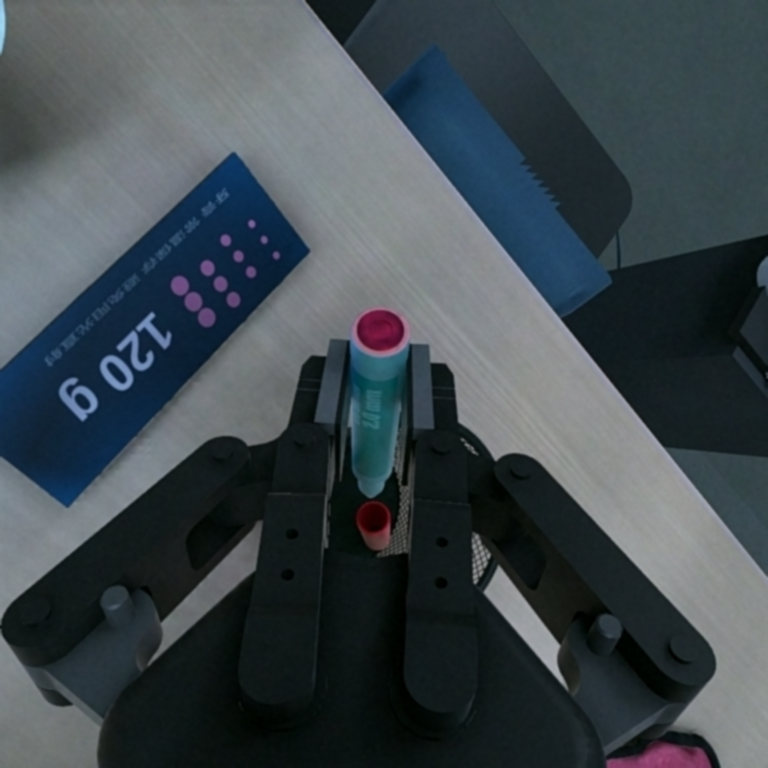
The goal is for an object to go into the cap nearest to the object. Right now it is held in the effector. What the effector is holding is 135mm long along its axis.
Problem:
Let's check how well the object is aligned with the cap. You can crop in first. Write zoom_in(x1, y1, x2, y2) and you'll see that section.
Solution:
zoom_in(320, 450, 420, 550)
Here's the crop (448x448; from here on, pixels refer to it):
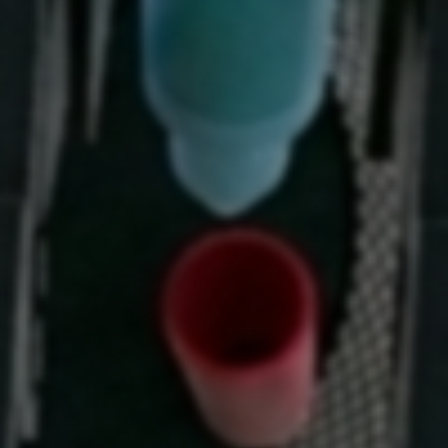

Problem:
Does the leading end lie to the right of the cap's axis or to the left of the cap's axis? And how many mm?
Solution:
right, 0.3 mm

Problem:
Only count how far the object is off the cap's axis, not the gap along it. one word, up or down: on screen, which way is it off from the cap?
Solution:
up

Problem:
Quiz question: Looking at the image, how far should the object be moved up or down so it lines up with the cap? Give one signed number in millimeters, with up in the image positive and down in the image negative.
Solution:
-2.4 mm

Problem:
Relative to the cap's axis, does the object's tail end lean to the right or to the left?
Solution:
right

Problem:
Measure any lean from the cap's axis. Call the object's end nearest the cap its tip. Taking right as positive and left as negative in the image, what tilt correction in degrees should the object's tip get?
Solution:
4°

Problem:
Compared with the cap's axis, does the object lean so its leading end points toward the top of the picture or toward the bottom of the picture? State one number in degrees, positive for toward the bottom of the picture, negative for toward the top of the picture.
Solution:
2

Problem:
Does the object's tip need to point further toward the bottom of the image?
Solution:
No
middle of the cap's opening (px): [238, 303]
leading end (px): [226, 200]
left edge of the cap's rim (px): [175, 303]
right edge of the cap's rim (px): [302, 302]
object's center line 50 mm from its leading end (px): [238, 9]
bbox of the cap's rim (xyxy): [176, 241, 301, 366]
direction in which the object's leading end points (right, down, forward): [-0.04, 0.48, 0.88]
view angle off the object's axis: 19°

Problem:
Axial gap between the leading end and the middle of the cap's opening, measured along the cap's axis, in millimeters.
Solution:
Can't tell exactly from nearly end-on: probably 22 to 55 mm. A look from the side would help.
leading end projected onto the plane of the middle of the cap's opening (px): [241, 281]
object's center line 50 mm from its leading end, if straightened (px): [194, 32]
